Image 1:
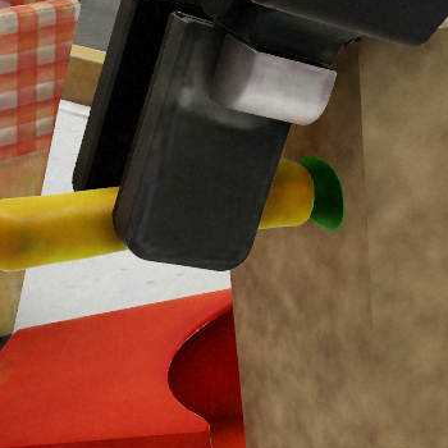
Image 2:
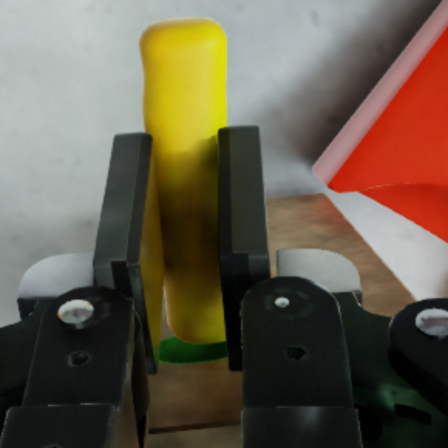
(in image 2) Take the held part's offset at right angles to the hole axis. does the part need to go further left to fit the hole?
yes
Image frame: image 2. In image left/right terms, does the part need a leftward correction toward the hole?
Yes
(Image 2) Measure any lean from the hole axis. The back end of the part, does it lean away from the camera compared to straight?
No
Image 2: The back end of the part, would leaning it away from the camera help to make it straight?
Yes
